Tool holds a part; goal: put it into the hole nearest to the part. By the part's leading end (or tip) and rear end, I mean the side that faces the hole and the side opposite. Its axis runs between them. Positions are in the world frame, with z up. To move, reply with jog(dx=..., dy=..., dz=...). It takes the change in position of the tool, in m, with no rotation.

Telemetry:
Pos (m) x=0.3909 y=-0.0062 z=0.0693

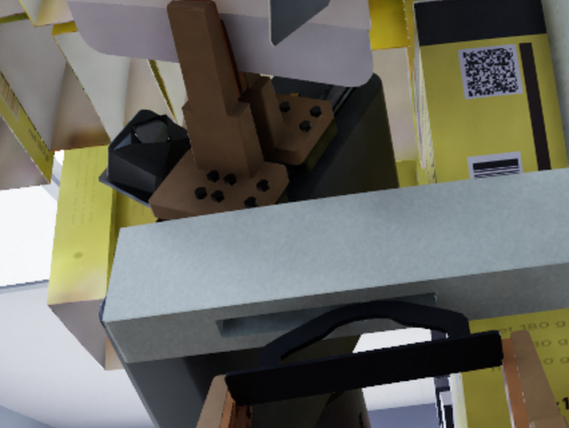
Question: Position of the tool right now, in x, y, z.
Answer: x=0.3909 y=-0.0062 z=0.0693
